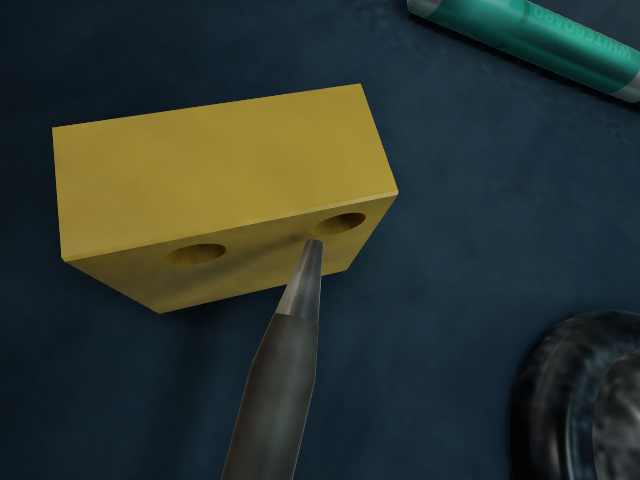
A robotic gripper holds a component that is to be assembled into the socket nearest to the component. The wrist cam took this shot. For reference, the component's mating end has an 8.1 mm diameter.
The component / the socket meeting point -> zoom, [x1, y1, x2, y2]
[170, 130, 430, 390]
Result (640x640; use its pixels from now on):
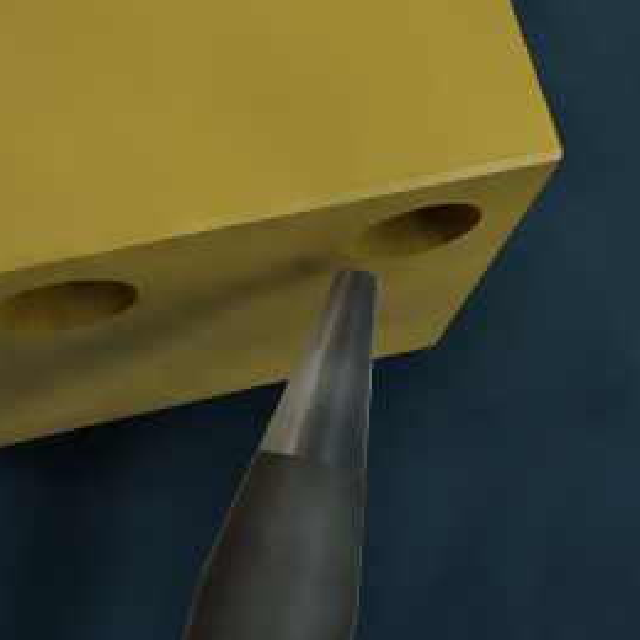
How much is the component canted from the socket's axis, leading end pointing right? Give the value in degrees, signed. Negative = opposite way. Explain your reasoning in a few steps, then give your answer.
Leading end at x=357, y=276
10 mm back along its center line: x=321, y=420
If it were straight, that would be at x=396, y=420
The difference has a component of 71.4 px left
At about 15.59 px/mm, that's 71.4 / 15.59 = 4.6 mm
Its back end leans asin(4.6 / 10) = 27° that way, so its leading end points right
Answer: 27
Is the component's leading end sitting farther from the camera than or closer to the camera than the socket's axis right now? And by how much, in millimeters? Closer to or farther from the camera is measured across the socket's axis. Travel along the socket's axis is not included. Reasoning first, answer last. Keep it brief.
Leading end at x=357, y=276, socket at x=415, y=233
Gap along the axis ≈ 2.0 mm
Pushed straight in, it lands at x=350, y=248
Its miss has a component of 2.9 px closer to the camera
Scale that way ≈ 4.59 px/mm
Offset = 2.9 / 4.59 = 0.6 mm
Answer: 0.6 mm closer
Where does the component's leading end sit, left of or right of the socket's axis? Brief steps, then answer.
Leading end at x=357, y=276, socket at x=415, y=233
Gap along the axis ≈ 2.0 mm
Pushed straight in, it lands at x=350, y=248
Its miss has a component of 66.8 px left
Scale that way ≈ 14.71 px/mm
Offset = 66.8 / 14.71 = 4.5 mm
Answer: Left
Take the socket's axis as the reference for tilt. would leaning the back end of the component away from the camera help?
yes
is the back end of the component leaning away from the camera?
no
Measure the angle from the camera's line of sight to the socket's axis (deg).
72
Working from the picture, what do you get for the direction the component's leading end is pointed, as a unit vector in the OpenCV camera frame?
[0.22, -0.92, 0.32]
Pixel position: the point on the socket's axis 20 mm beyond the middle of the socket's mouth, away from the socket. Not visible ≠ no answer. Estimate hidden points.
x=501, y=526
